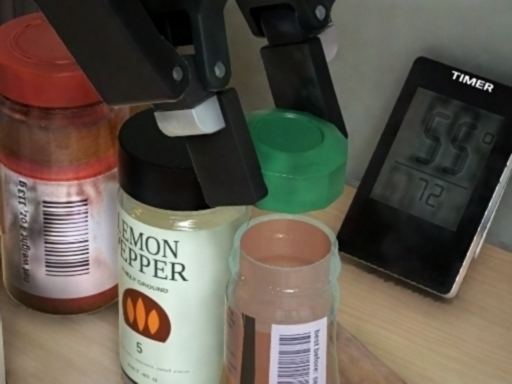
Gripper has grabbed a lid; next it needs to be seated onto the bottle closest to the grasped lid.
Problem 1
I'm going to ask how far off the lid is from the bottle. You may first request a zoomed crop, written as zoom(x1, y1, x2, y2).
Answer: zoom(200, 120, 400, 320)
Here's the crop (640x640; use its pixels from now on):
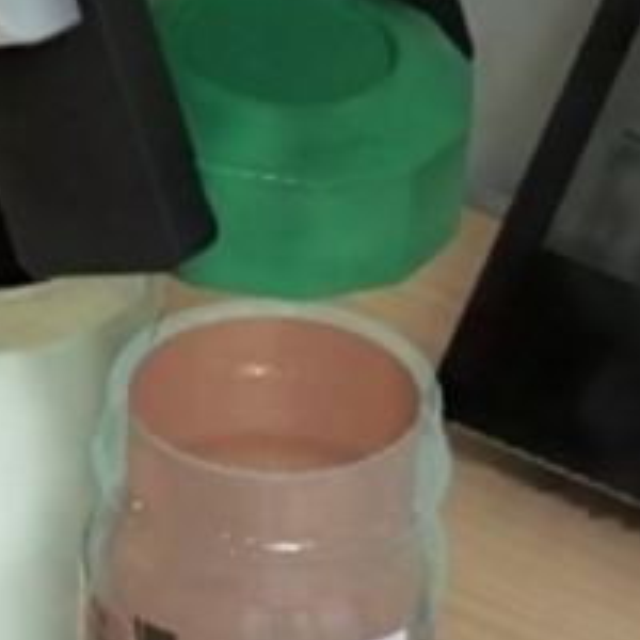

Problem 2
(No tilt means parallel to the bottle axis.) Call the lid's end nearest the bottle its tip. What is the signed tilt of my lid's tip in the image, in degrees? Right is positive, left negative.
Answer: -5°

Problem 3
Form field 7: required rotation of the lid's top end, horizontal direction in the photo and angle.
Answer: Left, 5°

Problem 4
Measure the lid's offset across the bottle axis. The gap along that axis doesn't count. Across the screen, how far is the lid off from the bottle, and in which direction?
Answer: 2.1 mm to the left

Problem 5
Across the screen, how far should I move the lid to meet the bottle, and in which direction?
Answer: 2.1 mm to the right

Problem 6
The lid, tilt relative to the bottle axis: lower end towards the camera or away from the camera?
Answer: Away

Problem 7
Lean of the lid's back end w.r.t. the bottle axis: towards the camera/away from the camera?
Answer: Towards

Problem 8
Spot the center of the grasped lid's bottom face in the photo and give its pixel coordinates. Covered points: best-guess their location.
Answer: (262, 184)

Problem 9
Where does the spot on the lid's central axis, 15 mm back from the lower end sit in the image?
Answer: (281, 60)

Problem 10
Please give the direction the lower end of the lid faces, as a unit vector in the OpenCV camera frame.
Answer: [-0.11, 0.82, 0.56]

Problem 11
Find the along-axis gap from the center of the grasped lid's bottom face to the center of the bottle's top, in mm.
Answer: 25.2 mm

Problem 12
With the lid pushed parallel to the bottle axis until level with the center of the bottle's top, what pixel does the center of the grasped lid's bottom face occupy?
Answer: (253, 392)
